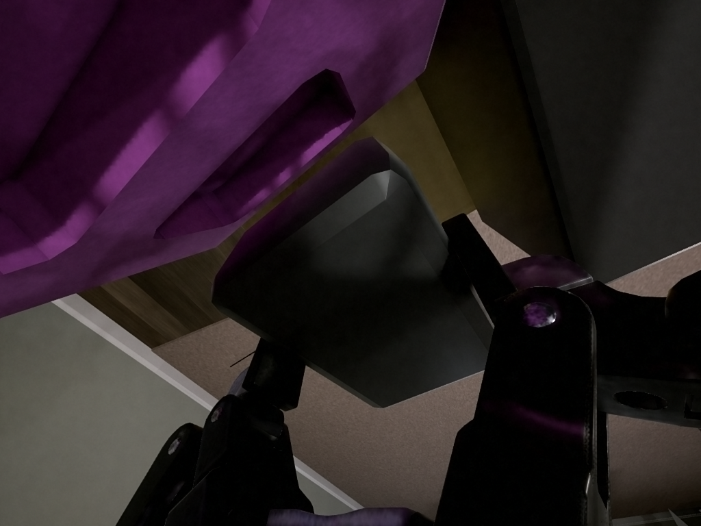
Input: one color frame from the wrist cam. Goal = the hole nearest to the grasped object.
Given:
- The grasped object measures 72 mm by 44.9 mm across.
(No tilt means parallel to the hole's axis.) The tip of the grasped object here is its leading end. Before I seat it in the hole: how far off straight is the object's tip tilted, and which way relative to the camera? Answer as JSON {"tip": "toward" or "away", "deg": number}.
{"tip": "toward", "deg": 20}
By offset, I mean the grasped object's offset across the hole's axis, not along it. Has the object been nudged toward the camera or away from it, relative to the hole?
Toward it
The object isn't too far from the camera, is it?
No, it isn't.
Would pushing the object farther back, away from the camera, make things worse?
No
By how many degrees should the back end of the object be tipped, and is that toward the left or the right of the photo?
8°, toward the left.
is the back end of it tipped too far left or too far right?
right
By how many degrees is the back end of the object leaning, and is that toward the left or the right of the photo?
8°, toward the right.
